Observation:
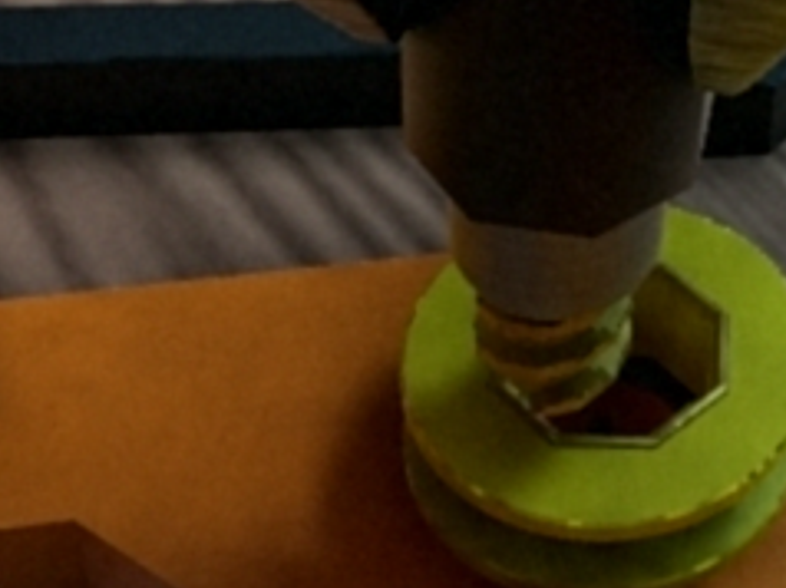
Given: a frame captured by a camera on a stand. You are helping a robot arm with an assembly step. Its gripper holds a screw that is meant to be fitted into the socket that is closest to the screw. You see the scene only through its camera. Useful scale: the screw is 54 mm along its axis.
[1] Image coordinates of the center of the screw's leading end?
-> (551, 360)

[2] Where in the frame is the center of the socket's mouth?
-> (611, 347)

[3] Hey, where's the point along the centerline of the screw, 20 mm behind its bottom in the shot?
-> (558, 196)

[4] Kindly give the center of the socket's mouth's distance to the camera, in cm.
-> 19.3 cm

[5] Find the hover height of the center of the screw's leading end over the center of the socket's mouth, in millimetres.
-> 4.1

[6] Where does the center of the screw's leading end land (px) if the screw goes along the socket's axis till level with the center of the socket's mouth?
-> (550, 392)

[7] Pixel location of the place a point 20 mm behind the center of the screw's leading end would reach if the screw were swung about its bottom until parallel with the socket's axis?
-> (554, 195)

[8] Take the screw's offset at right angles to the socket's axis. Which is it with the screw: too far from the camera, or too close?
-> Too close to the camera, 4.5 mm.

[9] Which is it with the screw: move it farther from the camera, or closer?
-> Move it farther from the camera, 4.5 mm.

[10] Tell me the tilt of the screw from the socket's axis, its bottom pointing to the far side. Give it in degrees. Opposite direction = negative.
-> 0

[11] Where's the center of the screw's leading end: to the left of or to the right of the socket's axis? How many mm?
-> 4.8 mm left

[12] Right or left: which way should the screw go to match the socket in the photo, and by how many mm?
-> Right, 4.8 mm
